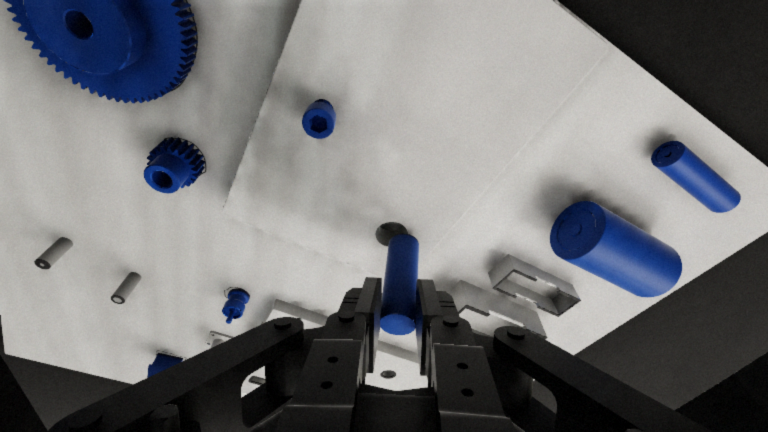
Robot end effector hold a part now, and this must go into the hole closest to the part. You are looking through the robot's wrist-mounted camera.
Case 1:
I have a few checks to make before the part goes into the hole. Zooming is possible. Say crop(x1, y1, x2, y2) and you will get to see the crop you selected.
crop(330, 210, 480, 360)
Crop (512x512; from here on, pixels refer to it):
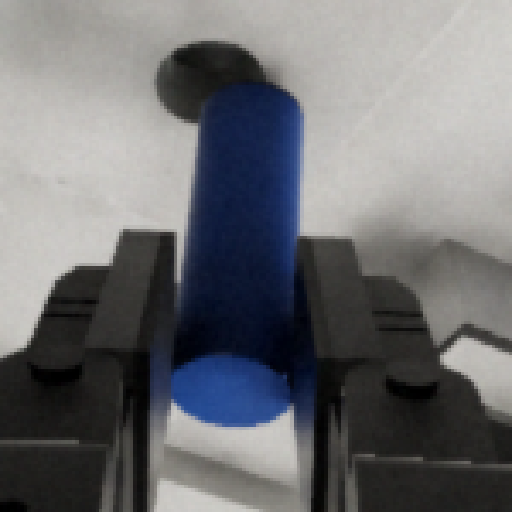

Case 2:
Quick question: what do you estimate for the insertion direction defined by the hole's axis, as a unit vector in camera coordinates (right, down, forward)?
[0.00, -0.60, 0.80]

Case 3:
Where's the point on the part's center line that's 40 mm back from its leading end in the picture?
(234, 332)

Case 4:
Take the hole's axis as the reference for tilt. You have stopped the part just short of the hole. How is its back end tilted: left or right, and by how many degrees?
Left, 6°

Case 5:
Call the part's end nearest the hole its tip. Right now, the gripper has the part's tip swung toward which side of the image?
Right

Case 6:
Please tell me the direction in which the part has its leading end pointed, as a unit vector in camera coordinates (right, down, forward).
[0.10, -0.64, 0.76]

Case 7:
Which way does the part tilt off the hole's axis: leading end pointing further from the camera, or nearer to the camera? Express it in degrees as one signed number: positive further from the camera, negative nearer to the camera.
-3

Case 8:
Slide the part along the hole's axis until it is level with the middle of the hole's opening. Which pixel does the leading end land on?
(251, 105)

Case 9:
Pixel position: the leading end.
(252, 115)

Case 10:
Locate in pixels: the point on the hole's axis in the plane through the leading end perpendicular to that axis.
(210, 95)

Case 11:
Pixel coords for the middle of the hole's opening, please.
(210, 84)

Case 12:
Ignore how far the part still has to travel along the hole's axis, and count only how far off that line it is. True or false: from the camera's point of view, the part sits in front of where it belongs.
False

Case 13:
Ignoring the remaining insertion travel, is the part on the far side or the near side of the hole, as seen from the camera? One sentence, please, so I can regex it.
It is on the far side.

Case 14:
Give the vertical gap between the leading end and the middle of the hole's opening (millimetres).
2.5 mm
